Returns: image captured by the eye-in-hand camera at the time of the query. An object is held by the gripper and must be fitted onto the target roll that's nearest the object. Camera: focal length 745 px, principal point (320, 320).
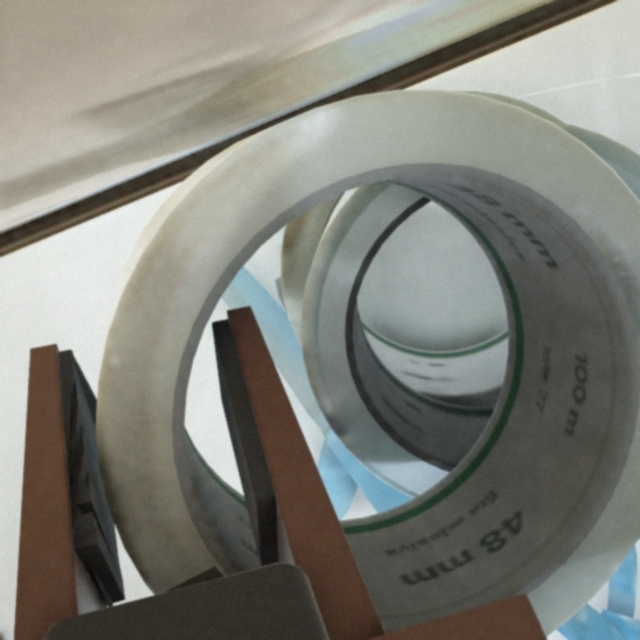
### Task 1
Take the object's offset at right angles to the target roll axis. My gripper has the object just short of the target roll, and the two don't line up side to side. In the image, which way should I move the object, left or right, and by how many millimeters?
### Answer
Right, 37.7 mm
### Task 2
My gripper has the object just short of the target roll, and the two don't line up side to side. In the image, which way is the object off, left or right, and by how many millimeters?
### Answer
Left, 37.7 mm
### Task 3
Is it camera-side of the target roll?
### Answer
Yes.
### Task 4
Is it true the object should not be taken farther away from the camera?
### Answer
No
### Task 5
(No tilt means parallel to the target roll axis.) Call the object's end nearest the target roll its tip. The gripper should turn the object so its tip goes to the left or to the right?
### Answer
So the tip goes to the right.
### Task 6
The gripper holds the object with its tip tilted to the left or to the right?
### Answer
The tip is tilted to the left.
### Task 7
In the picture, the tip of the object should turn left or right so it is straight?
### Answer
right
